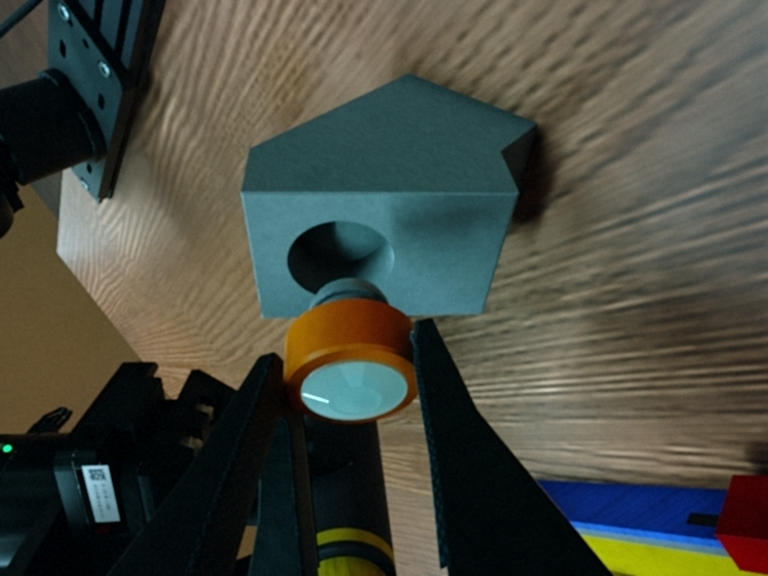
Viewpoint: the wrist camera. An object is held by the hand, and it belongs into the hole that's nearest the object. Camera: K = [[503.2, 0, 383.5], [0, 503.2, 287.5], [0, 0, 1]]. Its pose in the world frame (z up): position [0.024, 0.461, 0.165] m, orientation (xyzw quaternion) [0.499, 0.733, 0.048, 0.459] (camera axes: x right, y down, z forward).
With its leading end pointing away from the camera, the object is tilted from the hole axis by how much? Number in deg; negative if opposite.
0
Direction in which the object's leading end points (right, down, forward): [-0.09, -0.72, 0.69]
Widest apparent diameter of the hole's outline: 107 px
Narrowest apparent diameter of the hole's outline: 78 px
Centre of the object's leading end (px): (349, 301)
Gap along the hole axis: 26.1 mm
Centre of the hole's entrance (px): (340, 262)
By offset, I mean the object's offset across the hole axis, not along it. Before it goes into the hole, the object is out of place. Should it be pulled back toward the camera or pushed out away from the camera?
Pushed out
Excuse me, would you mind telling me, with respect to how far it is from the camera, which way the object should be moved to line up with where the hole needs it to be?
Farther from the camera
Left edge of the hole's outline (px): (287, 264)
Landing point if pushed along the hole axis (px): (346, 237)
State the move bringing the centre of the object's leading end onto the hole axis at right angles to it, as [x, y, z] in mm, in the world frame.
[10.4, -1.0, 1.2]
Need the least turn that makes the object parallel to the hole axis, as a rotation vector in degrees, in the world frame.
[1, 0, 0]
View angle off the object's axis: 48 degrees
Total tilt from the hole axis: 1 degree
